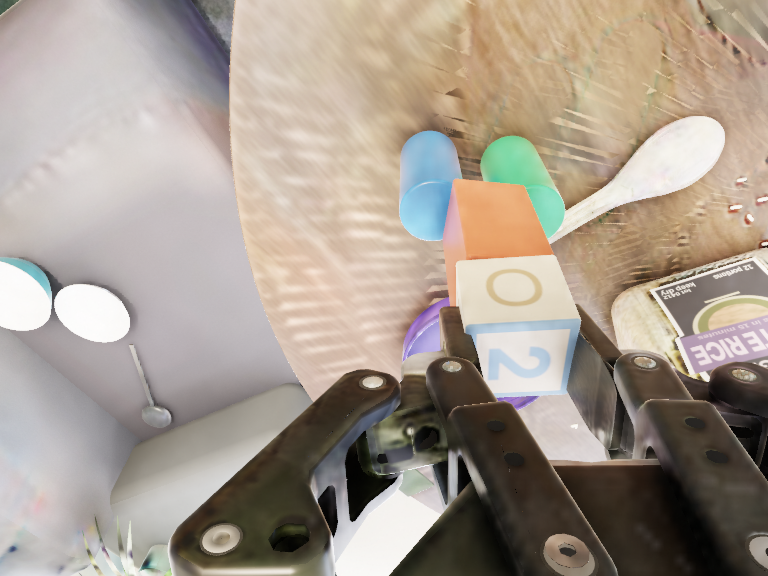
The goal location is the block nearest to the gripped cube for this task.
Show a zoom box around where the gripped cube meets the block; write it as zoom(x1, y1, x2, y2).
zoom(410, 170, 630, 390)
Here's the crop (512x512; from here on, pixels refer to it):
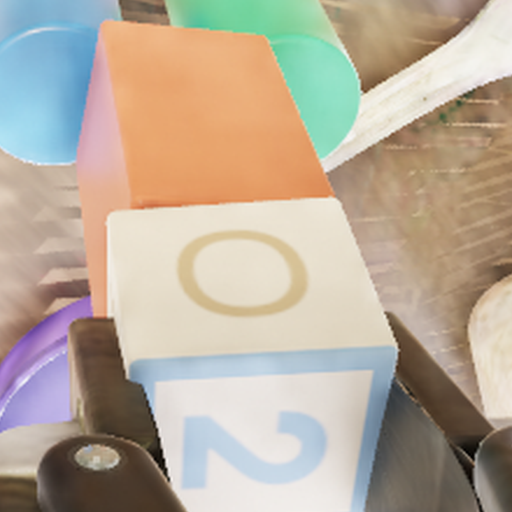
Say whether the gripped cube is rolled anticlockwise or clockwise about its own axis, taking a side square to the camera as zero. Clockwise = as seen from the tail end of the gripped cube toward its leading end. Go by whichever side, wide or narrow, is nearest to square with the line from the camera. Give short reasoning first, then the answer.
Across its leading end, its midline runs from (106, 295) to (328, 282)
Square to the camera, that would run from (109, 313) to (327, 263)
So it's rolled about 13° clockwise
So: clockwise
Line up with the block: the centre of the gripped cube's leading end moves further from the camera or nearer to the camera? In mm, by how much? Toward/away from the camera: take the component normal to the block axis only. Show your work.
Leading end at (216, 289), block at (217, 295)
Gap along the axis ≈ 2.4 mm
Pushed straight on, it lands at (214, 278)
Its miss has a component of 16.4 px nearer to the camera
Scale that way ≈ 5.62 px/mm
Offset = 16.4 / 5.62 = 2.9 mm
So: further, 2.9 mm
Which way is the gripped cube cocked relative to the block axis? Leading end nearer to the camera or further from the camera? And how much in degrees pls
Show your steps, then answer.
If it were straight, the gripped cube would be seen about 37° from end-on
It's seen about 41° from end-on
Its tail end leans 41 - 37 = 4° further from the camera, so its leading end points nearer to the camera
So: nearer, 4 deg
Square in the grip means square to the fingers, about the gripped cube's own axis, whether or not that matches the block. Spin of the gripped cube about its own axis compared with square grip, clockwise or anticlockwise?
anticlockwise
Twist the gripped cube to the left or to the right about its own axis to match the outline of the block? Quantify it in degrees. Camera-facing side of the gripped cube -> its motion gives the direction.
right, 11 deg
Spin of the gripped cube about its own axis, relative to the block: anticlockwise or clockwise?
anticlockwise
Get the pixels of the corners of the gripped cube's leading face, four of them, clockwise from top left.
(105, 207), (339, 192), (317, 363), (107, 374)
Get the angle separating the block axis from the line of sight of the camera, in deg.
38 deg
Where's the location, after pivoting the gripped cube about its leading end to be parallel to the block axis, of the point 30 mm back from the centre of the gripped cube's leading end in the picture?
(254, 437)
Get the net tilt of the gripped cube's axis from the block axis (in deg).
3 deg
